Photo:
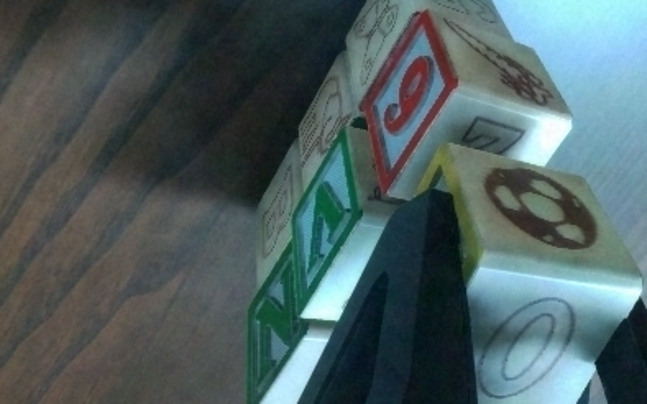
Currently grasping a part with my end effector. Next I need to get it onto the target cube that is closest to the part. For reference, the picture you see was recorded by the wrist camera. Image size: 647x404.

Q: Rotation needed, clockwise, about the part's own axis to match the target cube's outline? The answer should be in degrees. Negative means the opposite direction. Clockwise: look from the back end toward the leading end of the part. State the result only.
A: 4
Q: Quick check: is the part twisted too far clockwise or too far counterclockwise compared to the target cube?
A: counterclockwise
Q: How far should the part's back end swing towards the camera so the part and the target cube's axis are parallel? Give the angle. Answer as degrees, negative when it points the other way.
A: -7
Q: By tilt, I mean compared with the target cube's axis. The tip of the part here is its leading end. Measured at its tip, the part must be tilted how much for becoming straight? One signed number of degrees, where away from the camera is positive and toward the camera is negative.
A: -7°
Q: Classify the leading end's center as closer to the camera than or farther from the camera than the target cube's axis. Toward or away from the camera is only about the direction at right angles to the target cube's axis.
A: farther
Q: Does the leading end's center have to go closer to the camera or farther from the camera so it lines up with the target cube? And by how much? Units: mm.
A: 3 mm closer
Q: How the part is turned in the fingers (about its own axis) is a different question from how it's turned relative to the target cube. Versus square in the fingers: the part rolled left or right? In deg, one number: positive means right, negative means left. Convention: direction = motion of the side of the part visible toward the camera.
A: -4
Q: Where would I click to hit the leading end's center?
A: (481, 220)
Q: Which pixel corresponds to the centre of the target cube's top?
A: (482, 159)
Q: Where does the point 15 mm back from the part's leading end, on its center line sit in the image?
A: (501, 277)
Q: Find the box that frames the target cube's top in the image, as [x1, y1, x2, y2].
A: [382, 84, 577, 224]
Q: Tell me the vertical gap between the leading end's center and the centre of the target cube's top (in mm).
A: 11
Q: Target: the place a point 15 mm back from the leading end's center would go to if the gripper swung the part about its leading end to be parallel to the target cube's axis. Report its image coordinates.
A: (503, 284)
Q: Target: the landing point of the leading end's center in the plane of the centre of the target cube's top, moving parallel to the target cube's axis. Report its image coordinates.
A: (466, 179)
